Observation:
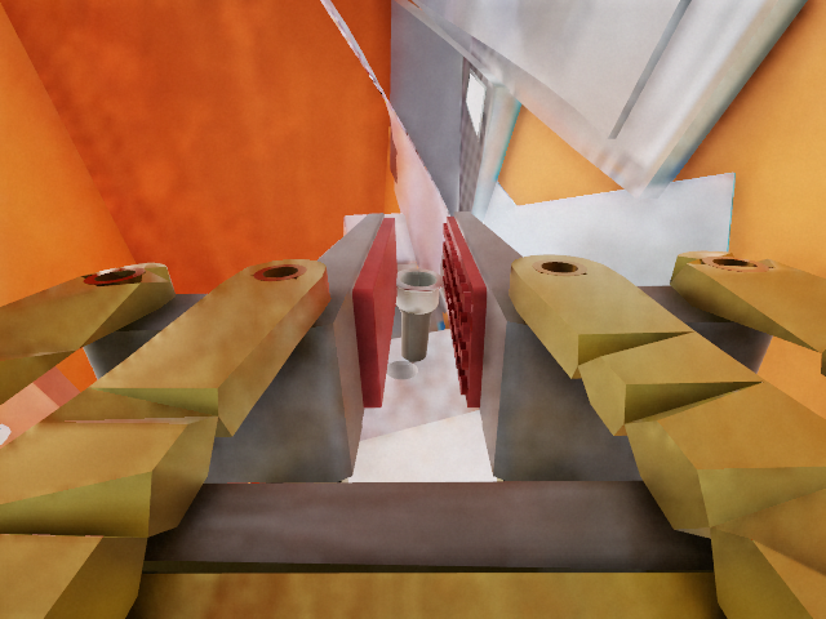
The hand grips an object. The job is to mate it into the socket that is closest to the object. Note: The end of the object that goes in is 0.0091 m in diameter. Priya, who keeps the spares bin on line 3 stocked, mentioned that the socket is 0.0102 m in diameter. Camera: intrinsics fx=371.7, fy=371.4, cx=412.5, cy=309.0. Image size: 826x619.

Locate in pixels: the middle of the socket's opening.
(401, 369)

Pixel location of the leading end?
(413, 355)

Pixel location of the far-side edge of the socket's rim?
(402, 360)

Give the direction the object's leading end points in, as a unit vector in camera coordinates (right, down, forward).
[-0.05, 0.87, 0.49]

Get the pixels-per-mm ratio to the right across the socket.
3.2

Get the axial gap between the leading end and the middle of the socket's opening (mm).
2.3 mm

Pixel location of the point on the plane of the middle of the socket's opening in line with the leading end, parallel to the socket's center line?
(413, 361)

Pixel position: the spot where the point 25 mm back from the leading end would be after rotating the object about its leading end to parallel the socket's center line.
(416, 284)

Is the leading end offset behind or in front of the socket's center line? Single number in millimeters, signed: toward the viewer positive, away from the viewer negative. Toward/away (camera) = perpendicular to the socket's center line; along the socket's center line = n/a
-5.0

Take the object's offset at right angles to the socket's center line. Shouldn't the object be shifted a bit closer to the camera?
Yes

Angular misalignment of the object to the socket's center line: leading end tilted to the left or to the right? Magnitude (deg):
left, 1°

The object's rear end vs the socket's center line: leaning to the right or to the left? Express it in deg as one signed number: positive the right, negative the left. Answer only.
1

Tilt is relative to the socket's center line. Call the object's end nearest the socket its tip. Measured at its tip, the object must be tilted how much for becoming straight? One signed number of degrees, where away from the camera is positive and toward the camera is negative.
-3°

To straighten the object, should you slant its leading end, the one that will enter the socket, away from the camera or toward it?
toward

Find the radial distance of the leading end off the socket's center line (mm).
6.2 mm
